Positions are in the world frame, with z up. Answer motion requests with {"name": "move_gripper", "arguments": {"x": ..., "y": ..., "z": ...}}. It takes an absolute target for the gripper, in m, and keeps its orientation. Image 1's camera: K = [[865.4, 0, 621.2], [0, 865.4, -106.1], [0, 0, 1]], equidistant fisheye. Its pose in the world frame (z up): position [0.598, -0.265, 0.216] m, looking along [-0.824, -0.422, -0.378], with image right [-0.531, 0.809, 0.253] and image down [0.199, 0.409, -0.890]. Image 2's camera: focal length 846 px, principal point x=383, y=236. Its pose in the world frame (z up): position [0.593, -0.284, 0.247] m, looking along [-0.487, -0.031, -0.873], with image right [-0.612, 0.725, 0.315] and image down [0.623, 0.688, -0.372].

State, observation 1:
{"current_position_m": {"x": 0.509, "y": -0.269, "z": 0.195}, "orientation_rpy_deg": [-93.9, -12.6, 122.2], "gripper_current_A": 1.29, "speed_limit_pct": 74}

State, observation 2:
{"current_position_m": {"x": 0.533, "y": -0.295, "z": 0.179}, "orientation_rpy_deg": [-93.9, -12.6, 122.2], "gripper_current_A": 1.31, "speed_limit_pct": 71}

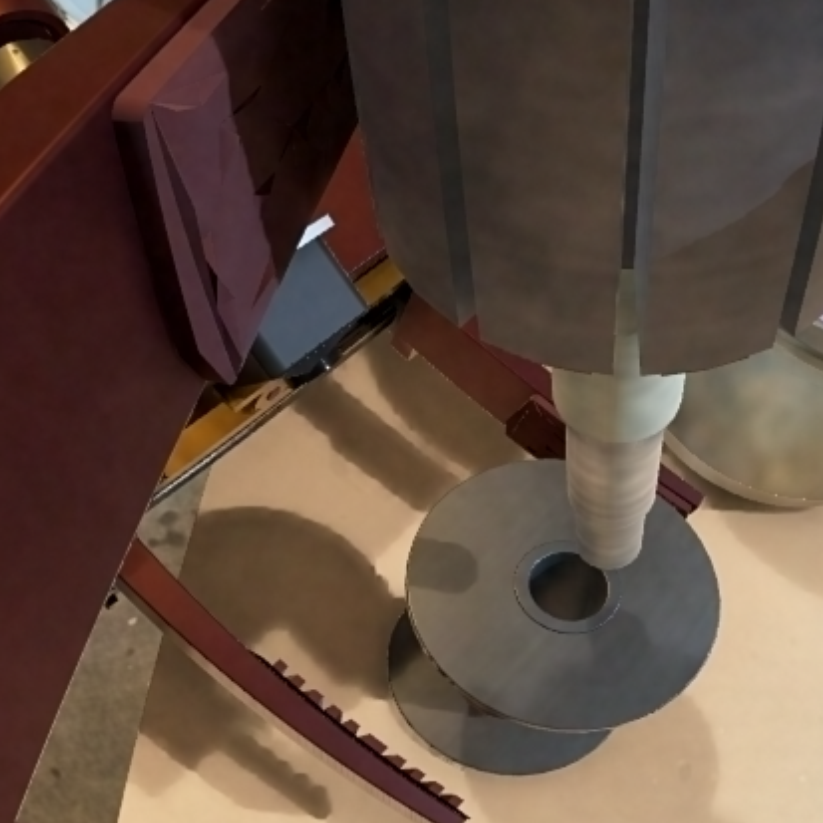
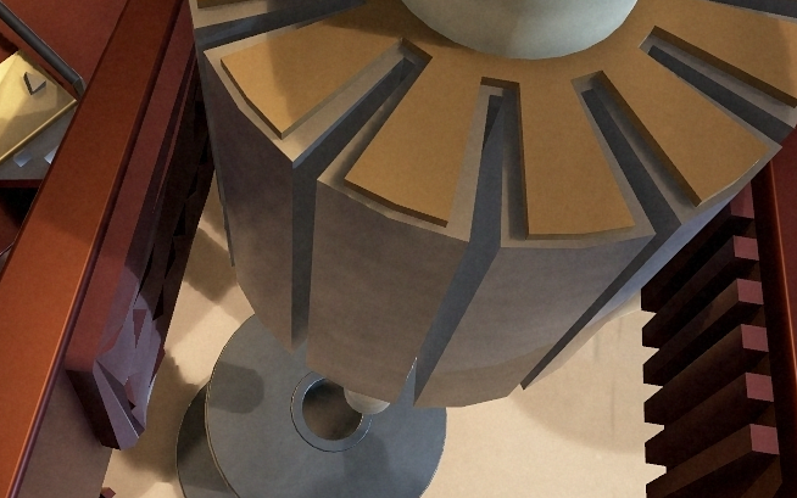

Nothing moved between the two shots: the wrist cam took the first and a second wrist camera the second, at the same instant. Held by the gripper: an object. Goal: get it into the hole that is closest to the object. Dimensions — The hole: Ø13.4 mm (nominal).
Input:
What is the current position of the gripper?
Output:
{"x": 0.533, "y": -0.295, "z": 0.179}
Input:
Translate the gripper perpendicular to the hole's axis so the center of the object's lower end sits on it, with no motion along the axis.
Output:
{"name": "move_gripper", "arguments": {"x": 0.533, "y": -0.297, "z": 0.179}}
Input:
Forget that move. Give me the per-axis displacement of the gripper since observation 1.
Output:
{"x": 0.024, "y": -0.026, "z": -0.016}
